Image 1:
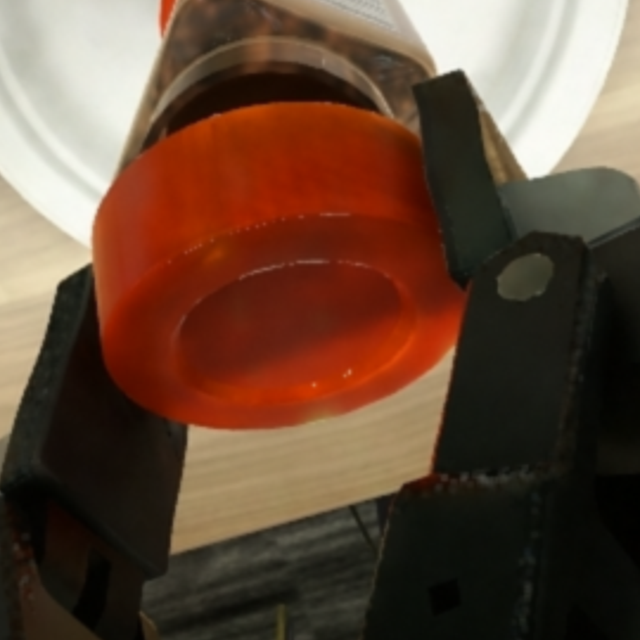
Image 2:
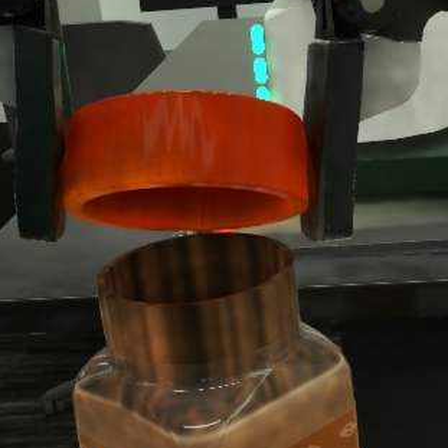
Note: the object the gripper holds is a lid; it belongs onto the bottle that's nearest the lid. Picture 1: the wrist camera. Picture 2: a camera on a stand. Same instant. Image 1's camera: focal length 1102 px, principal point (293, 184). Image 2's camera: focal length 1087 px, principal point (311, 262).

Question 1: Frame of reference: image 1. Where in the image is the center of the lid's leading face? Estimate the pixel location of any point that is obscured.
(272, 229)
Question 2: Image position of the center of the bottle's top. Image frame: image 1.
(272, 196)
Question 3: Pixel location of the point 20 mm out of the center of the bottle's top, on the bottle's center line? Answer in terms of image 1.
(272, 258)
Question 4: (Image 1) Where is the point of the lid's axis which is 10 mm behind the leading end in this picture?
(285, 294)
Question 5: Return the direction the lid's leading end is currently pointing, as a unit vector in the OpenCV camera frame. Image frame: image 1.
[-0.17, -0.74, 0.64]
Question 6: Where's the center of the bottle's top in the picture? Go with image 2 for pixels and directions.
(195, 266)
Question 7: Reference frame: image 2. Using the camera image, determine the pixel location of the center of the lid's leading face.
(188, 209)
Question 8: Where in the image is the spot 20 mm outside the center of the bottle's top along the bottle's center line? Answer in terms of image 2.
(181, 163)
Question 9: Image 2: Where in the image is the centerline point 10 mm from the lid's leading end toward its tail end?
(187, 156)
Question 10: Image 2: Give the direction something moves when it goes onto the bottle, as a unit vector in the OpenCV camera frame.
[0.09, 0.93, 0.36]
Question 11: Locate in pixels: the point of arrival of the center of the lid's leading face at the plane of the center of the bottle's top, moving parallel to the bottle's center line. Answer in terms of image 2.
(195, 266)
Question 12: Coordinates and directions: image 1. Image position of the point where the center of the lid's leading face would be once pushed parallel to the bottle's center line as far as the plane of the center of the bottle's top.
(271, 196)
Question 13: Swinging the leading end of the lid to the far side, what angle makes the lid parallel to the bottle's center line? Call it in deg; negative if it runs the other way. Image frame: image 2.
29
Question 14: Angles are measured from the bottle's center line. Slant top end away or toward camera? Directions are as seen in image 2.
toward
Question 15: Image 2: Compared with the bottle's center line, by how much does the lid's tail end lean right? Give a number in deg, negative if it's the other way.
7
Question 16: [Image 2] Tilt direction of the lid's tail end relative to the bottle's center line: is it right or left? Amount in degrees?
7° right
